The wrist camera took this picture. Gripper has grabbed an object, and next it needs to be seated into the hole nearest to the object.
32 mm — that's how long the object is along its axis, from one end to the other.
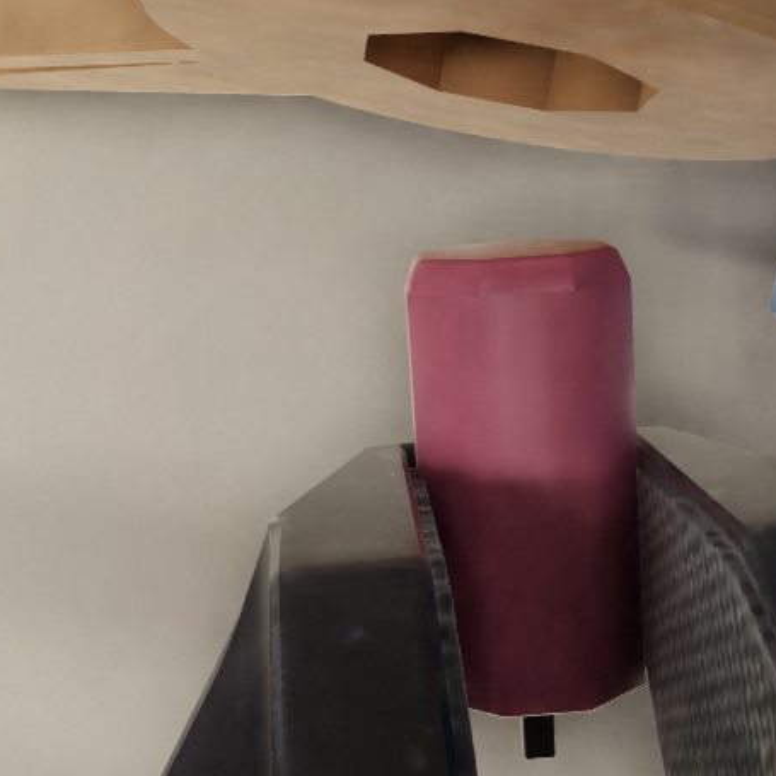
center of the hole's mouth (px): (507, 74)
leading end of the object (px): (513, 248)
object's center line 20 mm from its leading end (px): (529, 572)
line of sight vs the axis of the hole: 78°
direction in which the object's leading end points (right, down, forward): [-0.07, -0.97, -0.21]
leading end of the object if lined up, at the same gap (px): (479, 228)
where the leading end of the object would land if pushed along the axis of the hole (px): (538, 105)
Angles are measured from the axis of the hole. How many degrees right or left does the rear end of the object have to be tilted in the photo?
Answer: 13° left.
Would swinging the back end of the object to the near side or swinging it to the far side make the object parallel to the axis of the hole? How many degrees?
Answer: 11° to the near side
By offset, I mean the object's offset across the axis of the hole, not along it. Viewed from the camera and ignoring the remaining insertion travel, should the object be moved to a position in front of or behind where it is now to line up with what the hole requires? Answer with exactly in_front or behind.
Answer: in_front
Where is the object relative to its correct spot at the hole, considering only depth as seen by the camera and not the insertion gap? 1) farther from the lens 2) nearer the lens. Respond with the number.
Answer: 1
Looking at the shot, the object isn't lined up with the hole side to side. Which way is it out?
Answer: Right
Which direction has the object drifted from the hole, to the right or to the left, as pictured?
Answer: It has drifted to the right.
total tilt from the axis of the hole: 17°
